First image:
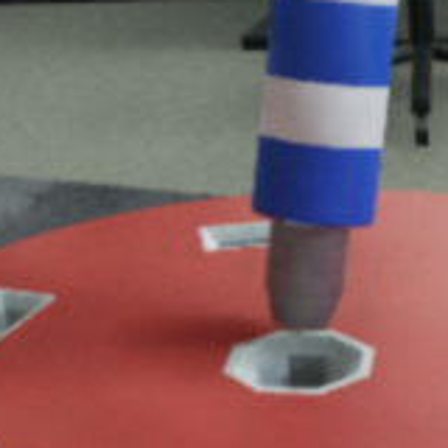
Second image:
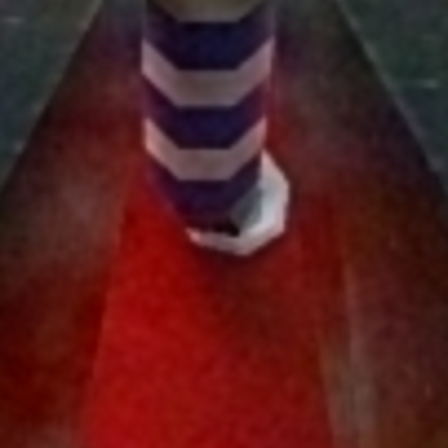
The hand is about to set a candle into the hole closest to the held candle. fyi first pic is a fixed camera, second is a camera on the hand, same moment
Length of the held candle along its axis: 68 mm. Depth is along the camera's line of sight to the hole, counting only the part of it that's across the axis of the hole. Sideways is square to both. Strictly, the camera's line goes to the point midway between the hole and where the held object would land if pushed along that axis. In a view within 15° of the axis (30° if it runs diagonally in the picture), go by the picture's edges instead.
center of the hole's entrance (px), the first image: [298, 360]
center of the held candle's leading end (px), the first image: [299, 324]
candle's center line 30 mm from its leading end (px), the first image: [331, 29]
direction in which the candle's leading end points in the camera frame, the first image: [-0.09, 0.99, 0.06]
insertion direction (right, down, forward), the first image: [0.11, 0.97, 0.21]
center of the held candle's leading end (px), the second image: [203, 209]
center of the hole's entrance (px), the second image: [230, 192]
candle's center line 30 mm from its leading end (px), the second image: [206, 67]
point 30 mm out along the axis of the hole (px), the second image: [310, 57]
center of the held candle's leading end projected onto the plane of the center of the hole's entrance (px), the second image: [199, 215]
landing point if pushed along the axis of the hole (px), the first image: [301, 339]
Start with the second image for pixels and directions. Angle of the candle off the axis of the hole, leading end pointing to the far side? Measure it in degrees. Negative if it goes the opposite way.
7
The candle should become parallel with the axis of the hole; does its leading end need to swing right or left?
left
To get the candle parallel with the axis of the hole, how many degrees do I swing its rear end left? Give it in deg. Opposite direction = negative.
-13
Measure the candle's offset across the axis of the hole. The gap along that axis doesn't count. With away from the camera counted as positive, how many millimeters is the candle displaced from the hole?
-4.6 mm
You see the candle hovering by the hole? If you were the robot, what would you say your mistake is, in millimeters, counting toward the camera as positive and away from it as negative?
+4.6 mm
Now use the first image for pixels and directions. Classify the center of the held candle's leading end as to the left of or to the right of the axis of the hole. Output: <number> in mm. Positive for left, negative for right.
-0.4
